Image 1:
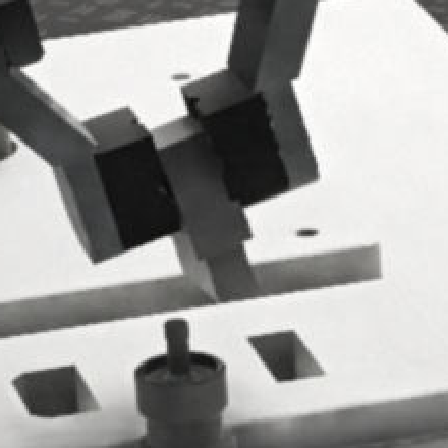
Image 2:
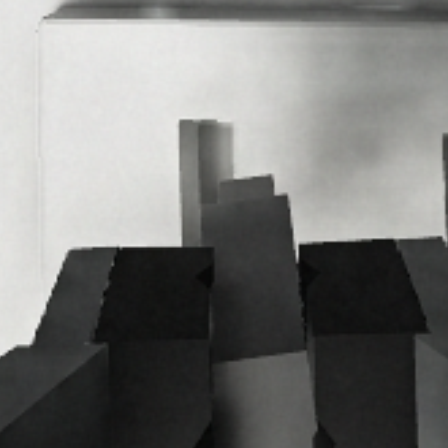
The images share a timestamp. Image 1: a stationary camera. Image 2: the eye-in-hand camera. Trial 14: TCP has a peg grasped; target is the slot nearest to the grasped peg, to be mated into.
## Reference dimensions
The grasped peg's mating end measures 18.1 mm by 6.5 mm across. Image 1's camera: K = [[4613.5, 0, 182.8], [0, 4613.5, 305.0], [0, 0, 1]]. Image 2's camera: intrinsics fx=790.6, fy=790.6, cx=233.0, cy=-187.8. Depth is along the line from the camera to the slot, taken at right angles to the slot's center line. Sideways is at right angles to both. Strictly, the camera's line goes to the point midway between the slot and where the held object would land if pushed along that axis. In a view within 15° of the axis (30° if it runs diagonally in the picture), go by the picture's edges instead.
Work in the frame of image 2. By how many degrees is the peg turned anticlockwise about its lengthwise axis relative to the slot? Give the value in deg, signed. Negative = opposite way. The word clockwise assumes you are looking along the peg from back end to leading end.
6
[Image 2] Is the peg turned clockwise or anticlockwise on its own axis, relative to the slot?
Anticlockwise
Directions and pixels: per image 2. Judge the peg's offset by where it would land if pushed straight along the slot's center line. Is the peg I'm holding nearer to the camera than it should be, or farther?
It's nearer than it should be.
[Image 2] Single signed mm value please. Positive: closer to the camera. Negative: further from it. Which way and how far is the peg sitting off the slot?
4.2
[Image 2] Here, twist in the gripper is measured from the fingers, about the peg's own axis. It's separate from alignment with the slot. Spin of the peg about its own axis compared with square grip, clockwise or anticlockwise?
Anticlockwise
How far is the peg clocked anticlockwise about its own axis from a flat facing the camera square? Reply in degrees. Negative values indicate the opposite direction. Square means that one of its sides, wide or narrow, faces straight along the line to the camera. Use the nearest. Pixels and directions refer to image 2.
5
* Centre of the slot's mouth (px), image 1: (285, 355)
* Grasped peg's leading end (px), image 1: (219, 280)
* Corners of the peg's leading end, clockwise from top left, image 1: (182, 272), (219, 256), (257, 288), (219, 304)
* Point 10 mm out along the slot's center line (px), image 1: (281, 296)
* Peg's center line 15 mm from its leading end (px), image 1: (192, 194)
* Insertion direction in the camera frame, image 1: [0.08, 0.93, 0.36]
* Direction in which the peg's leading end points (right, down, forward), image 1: [0.29, 0.88, 0.37]
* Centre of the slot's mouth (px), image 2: (207, 196)
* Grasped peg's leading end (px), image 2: (256, 255)
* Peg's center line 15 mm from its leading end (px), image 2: (259, 335)
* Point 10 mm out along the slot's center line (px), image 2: (187, 231)
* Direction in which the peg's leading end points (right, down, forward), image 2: [0.00, 0.03, 1.00]
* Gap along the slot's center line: 14.1 mm
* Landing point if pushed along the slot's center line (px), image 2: (275, 202)
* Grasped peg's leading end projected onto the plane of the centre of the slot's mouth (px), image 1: (226, 364)
